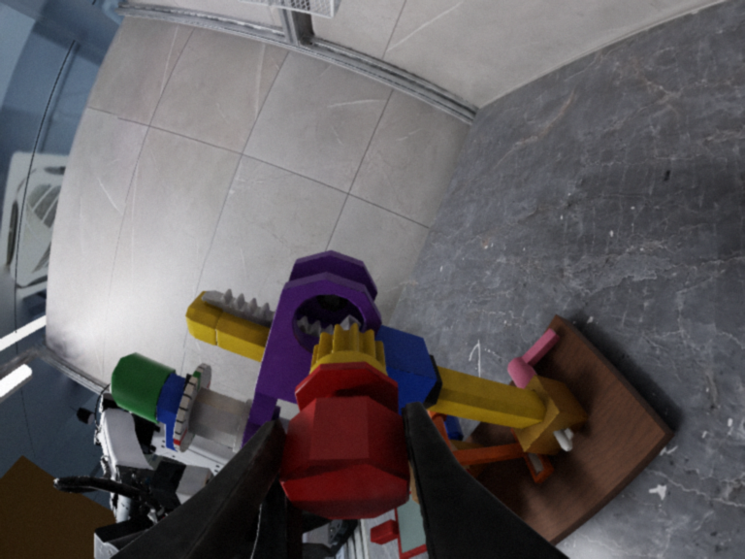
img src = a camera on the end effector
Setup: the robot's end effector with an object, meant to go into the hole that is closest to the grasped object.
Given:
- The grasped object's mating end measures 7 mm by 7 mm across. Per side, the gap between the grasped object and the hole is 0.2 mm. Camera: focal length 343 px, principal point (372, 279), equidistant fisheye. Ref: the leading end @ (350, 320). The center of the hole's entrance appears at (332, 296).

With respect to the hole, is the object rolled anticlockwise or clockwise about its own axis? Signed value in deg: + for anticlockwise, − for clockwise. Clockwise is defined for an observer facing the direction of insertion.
-19
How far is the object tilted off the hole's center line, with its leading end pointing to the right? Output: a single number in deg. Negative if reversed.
1
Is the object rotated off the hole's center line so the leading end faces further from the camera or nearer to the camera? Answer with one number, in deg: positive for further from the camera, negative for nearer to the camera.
-3
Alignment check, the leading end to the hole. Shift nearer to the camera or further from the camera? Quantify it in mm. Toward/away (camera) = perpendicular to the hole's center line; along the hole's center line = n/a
nearer, 4 mm
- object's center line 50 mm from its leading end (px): (347, 403)
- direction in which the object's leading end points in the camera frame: [-0.04, -0.43, 0.90]
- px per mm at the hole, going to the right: 2.1
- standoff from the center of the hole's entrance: 14 mm
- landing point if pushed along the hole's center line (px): (350, 306)
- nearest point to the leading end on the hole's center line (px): (331, 310)
